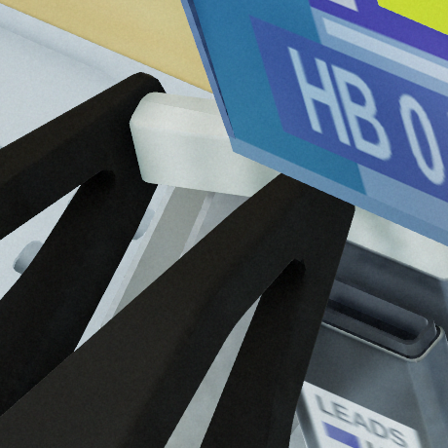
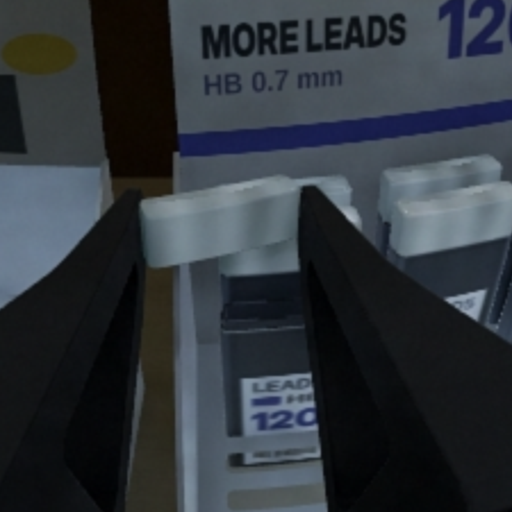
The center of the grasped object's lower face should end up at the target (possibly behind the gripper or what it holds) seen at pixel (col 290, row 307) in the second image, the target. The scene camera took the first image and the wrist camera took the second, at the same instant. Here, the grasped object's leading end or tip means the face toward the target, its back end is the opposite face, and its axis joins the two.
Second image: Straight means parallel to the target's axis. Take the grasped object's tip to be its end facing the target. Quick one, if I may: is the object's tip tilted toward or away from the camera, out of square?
Toward
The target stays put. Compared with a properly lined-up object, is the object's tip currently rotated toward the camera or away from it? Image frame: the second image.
The tip is rotated 4° toward the camera.
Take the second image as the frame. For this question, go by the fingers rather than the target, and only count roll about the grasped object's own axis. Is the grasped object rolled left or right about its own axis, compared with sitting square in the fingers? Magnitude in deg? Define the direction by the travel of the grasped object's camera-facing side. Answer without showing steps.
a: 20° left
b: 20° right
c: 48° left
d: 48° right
b
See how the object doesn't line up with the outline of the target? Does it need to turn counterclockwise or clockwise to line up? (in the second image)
clockwise
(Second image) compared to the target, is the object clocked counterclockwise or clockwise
counterclockwise
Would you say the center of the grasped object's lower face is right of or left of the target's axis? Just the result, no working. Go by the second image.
left
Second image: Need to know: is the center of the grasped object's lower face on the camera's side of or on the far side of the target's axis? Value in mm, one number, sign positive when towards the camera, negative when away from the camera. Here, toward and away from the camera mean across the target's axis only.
1.0
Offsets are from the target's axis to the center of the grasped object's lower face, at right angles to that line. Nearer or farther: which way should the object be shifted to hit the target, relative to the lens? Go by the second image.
Farther
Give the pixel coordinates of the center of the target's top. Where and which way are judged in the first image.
(346, 299)
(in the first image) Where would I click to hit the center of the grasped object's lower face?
(246, 178)
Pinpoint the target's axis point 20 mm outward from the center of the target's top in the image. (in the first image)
(319, 208)
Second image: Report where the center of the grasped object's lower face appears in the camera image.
(221, 245)
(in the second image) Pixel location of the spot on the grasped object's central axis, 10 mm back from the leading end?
(220, 203)
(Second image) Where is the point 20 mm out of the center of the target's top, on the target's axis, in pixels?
(293, 239)
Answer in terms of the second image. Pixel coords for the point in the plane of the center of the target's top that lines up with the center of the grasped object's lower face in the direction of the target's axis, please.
(224, 311)
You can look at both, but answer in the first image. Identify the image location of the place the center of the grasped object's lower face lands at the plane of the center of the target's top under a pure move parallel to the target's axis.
(273, 266)
